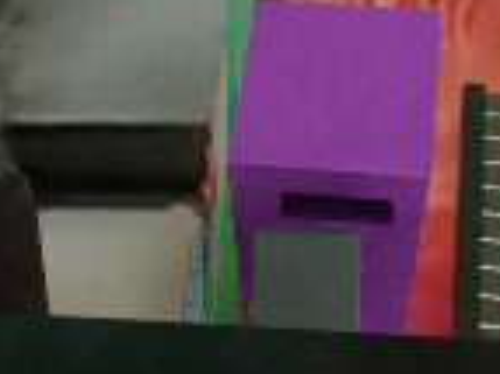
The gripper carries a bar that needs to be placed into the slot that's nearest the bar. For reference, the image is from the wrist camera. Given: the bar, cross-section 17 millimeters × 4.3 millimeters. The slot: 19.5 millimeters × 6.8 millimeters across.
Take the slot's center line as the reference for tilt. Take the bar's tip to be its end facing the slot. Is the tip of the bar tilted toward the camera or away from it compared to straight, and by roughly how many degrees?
Toward the camera, 14°

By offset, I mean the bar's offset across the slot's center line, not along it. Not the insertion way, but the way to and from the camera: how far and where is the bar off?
3.9 mm too close to the camera

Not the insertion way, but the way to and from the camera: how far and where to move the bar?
3.9 mm farther from the camera

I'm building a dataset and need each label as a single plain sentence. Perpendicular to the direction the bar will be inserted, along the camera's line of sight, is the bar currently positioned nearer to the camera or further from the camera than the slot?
It is positioned nearer to the camera.

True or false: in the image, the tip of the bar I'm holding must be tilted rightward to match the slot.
True

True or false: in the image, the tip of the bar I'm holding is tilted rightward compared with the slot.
False

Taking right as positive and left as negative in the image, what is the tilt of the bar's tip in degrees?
-5°

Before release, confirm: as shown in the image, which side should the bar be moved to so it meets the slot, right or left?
Right

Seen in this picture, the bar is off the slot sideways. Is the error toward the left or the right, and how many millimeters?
Toward the left, 4.1 mm

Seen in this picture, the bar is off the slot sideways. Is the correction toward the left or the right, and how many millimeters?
Toward the right, 4.1 mm
